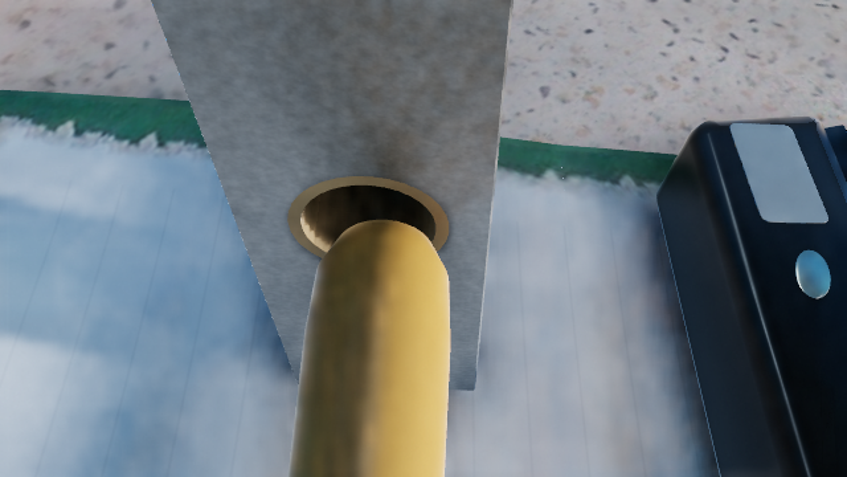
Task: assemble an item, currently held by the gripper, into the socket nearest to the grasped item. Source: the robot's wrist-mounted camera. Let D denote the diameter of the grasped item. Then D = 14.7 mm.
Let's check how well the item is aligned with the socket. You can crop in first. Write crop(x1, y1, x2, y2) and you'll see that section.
crop(120, 30, 560, 470)
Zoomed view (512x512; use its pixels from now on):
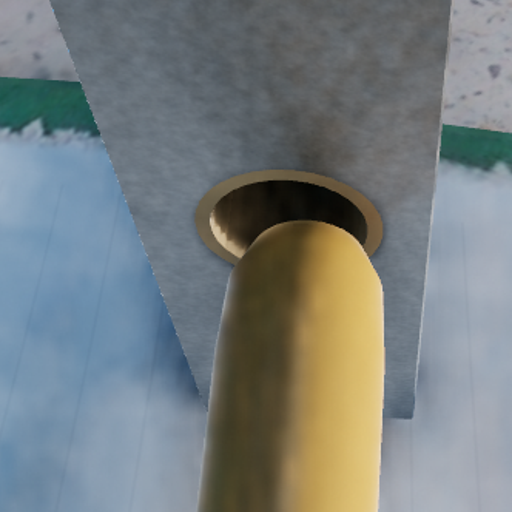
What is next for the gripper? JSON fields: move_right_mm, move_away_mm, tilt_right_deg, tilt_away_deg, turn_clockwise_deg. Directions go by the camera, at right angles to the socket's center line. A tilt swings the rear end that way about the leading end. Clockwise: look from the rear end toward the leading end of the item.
{"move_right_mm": -2.1, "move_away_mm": 0.7, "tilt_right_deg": 0, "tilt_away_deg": 8, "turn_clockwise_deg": 0}
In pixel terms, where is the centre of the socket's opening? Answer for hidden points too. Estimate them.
(289, 228)
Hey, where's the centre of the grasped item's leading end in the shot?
(308, 252)
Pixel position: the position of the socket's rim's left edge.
(210, 222)
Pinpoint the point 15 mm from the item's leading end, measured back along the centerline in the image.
(297, 384)
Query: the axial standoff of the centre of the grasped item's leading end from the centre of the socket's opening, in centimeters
0.31
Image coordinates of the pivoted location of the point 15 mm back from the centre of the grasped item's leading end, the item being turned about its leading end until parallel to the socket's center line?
(297, 396)
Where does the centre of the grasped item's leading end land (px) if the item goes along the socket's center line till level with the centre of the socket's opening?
(310, 226)
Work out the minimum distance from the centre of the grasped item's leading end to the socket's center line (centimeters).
0.22
